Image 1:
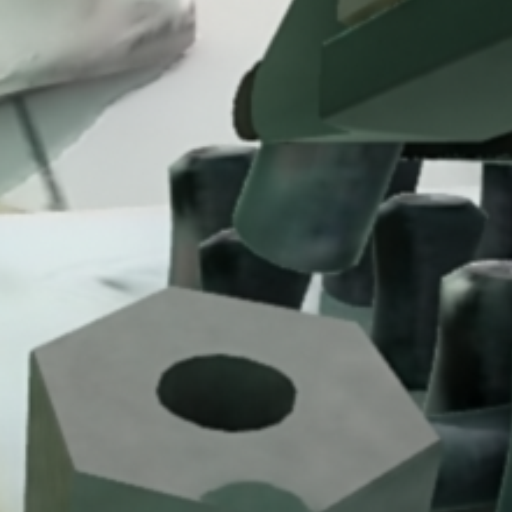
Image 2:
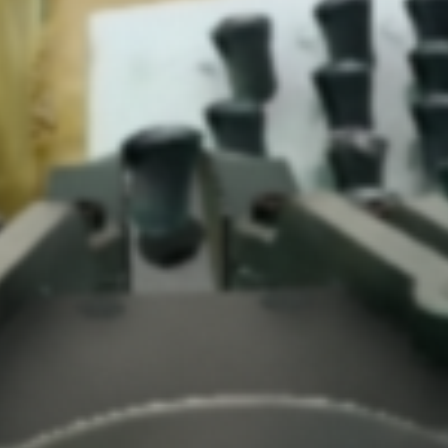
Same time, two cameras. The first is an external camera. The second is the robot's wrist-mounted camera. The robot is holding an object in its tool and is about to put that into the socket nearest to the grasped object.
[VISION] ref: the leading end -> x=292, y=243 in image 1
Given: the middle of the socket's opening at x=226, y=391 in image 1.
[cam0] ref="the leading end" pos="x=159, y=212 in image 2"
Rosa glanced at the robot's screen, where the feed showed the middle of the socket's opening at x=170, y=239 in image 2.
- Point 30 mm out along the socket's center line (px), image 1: x=259, y=115
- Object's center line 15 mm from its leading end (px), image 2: x=161, y=166
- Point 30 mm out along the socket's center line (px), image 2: x=138, y=155
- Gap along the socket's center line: 20.6 mm
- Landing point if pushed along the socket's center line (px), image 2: x=180, y=267
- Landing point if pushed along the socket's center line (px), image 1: x=265, y=430
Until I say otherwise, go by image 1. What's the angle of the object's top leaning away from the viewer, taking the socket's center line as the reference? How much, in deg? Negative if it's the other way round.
5
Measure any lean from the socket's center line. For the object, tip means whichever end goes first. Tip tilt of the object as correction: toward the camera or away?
As correction, the tip should be tilted 5° away from the camera.
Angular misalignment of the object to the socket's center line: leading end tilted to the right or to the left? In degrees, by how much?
12° left
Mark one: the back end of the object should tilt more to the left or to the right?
left
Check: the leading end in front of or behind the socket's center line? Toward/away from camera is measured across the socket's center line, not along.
In front
